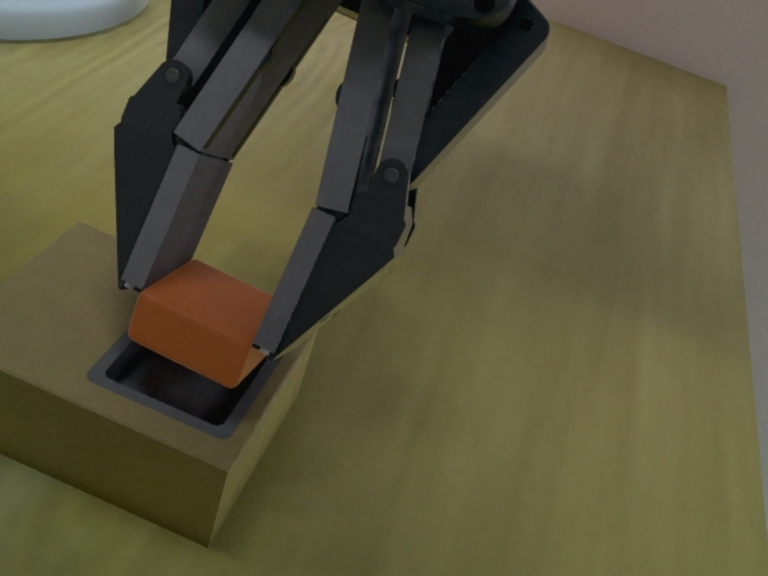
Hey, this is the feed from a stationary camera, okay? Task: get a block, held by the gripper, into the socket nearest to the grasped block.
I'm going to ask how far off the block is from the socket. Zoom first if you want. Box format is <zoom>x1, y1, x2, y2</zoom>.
<zoom>90, 200, 450, 560</zoom>
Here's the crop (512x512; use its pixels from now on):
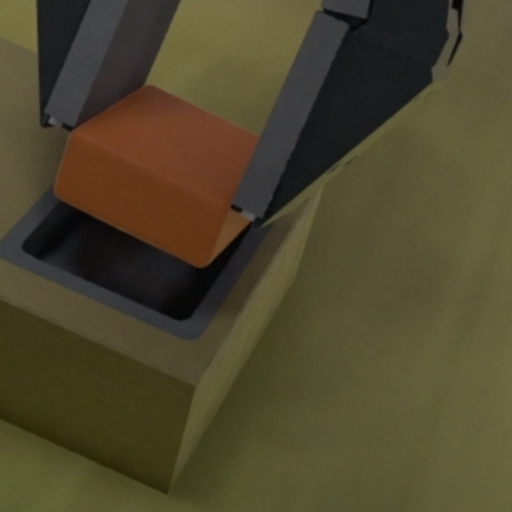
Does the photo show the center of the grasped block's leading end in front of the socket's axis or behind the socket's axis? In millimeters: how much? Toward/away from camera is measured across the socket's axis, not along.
0 mm
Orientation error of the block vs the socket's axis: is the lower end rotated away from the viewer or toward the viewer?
toward
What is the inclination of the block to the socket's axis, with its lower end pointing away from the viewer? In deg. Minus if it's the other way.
-12.7
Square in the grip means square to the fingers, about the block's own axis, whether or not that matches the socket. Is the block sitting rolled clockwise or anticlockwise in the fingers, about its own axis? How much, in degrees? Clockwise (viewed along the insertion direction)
clockwise, 0.1°
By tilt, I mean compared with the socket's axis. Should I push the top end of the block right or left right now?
Left
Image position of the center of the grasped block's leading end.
(162, 203)
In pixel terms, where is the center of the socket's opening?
(144, 231)
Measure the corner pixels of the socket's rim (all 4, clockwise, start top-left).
(106, 148), (259, 214), (186, 324), (16, 249)
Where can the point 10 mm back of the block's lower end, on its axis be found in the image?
(177, 158)
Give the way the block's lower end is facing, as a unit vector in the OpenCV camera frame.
[-0.36, 0.85, 0.38]
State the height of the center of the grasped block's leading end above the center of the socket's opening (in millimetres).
7 mm
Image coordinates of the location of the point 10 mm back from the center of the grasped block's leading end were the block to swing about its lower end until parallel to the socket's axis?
(170, 164)
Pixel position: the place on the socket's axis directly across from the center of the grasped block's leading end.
(149, 202)
